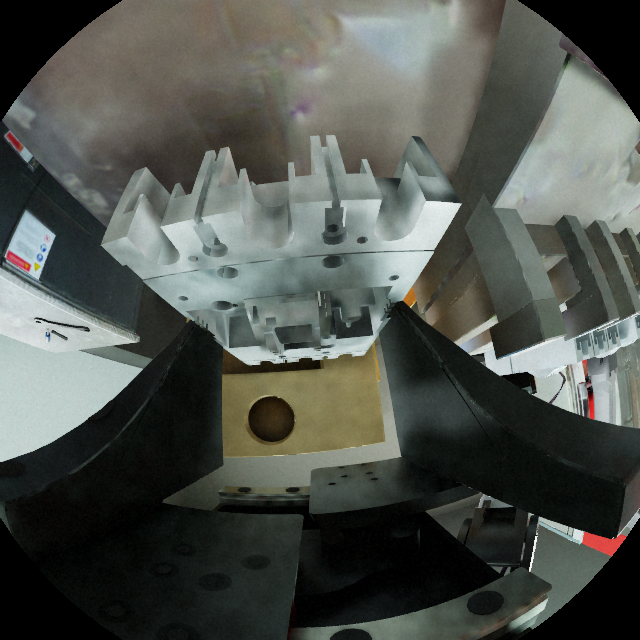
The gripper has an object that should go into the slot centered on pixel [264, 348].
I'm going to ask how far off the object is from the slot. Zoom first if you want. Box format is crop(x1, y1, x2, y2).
crop(130, 140, 450, 460)
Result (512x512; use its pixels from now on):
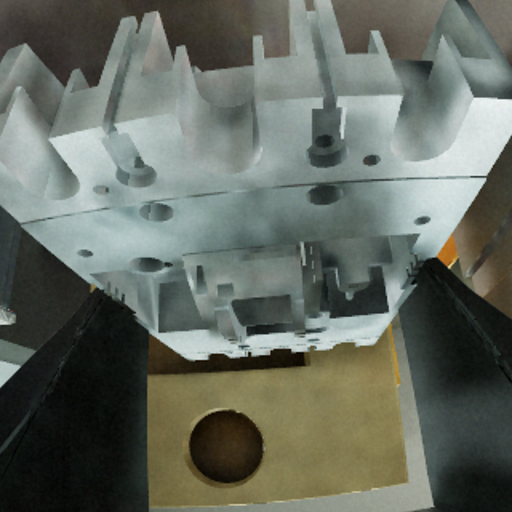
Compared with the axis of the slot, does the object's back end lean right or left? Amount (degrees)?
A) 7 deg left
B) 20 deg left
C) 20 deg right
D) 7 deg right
A
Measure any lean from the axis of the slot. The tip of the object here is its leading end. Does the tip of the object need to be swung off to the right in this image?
No.
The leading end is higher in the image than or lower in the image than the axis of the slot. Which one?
higher
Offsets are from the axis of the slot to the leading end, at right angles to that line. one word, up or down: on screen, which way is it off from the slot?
up
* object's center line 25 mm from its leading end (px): [273, 296]
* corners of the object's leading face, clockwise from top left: [188, 289], [363, 273], [374, 344], [189, 360]
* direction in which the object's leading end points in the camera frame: [0.00, 0.35, 0.94]
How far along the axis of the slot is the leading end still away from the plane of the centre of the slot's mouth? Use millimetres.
Can't tell exactly when looking along the axis: probably 0 to 11 mm. A side view would settle it.
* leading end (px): [278, 316]
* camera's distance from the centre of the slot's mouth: 17.3 cm
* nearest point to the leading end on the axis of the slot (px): [214, 329]
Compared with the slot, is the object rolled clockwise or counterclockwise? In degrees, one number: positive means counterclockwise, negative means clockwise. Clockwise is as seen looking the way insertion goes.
0
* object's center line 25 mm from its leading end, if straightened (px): [282, 297]
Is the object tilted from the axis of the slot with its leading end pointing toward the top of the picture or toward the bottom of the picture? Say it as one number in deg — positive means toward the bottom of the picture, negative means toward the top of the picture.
1
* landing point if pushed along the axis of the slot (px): [277, 320]
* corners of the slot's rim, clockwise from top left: [128, 300], [302, 290], [310, 365], [127, 375]
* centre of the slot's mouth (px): [215, 333]
